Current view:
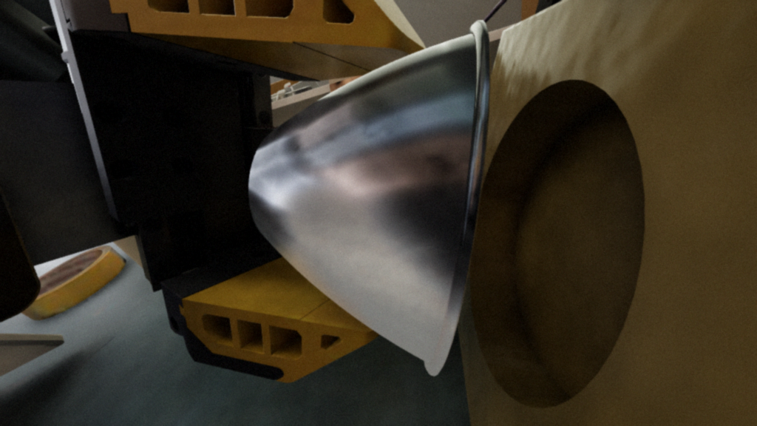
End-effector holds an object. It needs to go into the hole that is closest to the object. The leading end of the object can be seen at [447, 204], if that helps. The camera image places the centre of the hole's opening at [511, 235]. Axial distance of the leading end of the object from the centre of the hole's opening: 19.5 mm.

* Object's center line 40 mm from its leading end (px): [302, 188]
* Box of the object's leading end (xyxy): [428, 20, 491, 375]
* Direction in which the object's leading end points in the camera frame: [0.98, 0.12, -0.16]
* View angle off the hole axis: 67°
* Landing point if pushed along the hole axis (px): [525, 215]
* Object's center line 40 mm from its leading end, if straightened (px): [298, 183]
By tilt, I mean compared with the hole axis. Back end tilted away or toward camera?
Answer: away
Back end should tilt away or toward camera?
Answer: toward
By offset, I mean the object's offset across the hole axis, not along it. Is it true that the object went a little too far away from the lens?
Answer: No
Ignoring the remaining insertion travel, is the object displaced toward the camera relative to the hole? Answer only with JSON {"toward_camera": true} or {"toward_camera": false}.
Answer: {"toward_camera": true}
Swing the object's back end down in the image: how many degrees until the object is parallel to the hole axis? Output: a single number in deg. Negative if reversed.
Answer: -1
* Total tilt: 4°
